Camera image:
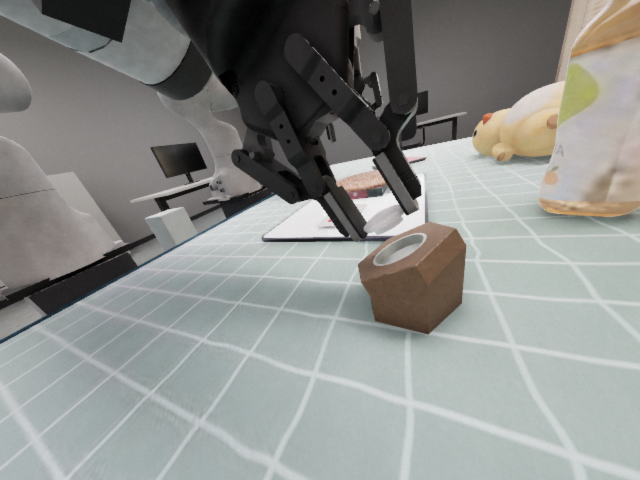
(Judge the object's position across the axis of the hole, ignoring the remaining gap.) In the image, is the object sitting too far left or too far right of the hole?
Right
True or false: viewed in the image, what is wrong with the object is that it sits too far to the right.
True
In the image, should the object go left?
Yes
